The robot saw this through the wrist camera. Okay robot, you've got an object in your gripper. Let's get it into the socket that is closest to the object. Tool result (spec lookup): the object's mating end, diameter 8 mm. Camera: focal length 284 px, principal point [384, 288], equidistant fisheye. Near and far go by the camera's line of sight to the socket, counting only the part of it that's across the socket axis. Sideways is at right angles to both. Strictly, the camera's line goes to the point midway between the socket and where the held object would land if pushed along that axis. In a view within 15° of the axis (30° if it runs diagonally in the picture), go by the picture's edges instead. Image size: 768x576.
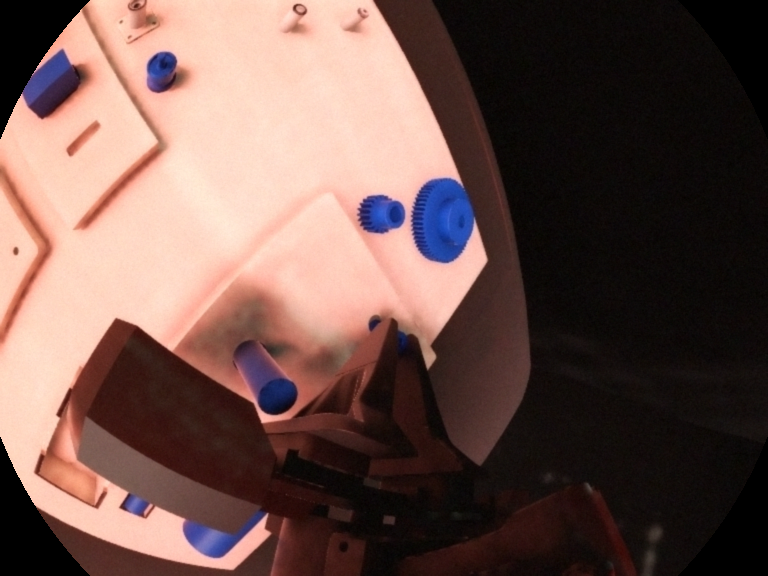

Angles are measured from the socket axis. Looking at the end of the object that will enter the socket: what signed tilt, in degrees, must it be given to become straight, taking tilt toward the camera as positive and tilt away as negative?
16°
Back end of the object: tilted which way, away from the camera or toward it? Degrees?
Toward the camera, 16°
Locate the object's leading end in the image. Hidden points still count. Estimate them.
[375, 325]
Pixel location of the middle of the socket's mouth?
[374, 322]
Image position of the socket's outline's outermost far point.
[379, 324]
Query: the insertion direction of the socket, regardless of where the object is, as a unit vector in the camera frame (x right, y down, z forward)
[-0.66, -0.21, 0.73]
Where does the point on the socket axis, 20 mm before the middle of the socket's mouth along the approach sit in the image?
[398, 333]
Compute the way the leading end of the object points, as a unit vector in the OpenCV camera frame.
[-0.40, -0.19, 0.90]
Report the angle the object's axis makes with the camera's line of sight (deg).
29
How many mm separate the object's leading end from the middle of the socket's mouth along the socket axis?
2 mm
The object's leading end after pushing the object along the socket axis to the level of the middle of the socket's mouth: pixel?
[373, 324]
